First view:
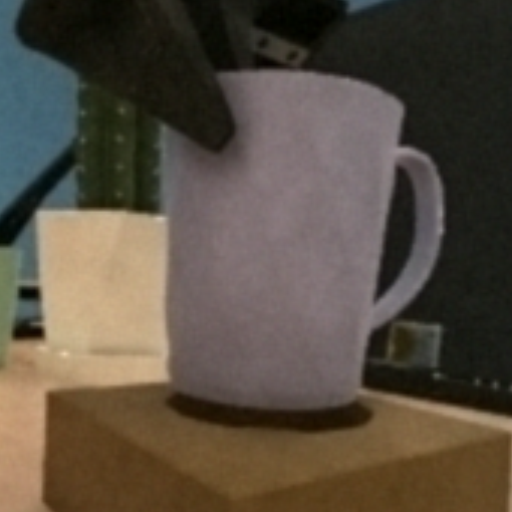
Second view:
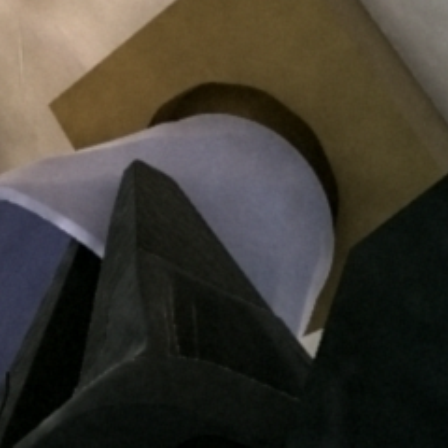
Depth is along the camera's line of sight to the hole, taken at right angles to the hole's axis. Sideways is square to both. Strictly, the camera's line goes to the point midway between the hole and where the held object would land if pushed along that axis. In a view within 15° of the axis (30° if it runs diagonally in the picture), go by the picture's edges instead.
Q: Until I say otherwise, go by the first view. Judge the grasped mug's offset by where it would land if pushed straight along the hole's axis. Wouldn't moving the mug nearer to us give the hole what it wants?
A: Yes
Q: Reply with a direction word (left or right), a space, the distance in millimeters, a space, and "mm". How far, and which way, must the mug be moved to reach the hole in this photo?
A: right 3 mm
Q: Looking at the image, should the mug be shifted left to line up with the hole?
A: No
